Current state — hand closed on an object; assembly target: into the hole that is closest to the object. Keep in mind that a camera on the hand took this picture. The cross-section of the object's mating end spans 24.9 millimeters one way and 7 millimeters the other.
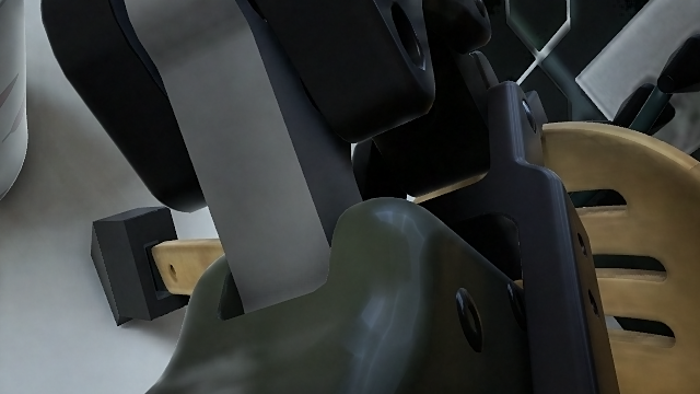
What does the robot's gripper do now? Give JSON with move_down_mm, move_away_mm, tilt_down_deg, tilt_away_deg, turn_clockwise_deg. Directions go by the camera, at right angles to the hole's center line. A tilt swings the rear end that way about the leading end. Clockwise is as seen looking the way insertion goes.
{"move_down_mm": 1.1, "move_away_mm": -0.3, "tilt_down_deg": 1, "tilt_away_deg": 11, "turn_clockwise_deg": 7}

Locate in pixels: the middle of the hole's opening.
(157, 270)

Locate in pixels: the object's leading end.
(164, 268)

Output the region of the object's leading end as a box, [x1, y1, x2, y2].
[150, 245, 178, 290]

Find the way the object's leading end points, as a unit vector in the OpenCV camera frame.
[-0.52, 0.08, 0.85]

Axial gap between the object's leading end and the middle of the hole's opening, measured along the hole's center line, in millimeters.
6.0 mm

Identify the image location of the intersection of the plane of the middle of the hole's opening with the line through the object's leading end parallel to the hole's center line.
(158, 267)

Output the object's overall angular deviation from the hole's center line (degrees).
11
